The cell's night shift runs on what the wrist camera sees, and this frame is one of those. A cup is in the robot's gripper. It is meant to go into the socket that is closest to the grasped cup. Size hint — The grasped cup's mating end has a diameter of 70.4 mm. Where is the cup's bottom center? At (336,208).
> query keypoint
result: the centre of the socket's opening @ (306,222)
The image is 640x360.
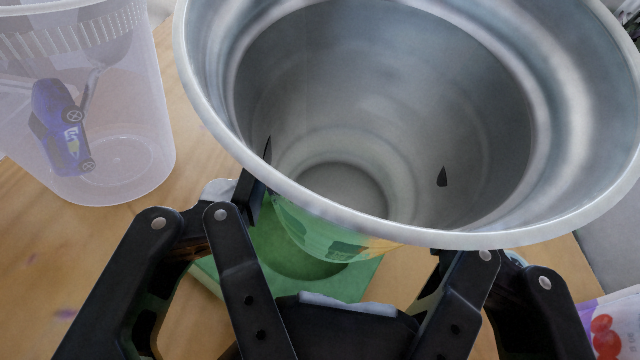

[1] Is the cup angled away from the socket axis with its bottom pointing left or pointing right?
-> Right
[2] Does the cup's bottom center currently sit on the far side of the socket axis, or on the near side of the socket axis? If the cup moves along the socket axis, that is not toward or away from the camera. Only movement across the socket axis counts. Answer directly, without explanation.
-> Far side
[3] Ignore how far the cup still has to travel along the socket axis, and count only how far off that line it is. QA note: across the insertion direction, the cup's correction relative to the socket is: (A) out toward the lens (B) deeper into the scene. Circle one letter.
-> A
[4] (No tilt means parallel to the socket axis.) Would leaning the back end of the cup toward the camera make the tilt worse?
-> Yes
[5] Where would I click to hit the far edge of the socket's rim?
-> (324,180)
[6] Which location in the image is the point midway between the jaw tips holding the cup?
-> (352,144)
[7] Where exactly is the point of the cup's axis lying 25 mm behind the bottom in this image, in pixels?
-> (342,192)
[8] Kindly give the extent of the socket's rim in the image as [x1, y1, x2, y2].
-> [247, 176, 362, 280]
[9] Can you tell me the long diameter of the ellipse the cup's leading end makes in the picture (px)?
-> 106
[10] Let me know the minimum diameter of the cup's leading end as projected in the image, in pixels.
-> 99
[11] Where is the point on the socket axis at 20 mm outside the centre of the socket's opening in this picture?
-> (311,205)
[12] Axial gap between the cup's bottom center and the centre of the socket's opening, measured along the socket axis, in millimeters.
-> 16.2 mm
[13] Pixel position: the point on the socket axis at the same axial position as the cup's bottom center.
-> (310,209)
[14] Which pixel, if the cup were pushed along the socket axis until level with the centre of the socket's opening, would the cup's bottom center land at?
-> (330,220)
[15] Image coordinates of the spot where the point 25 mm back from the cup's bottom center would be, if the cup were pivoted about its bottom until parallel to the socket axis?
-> (347,184)
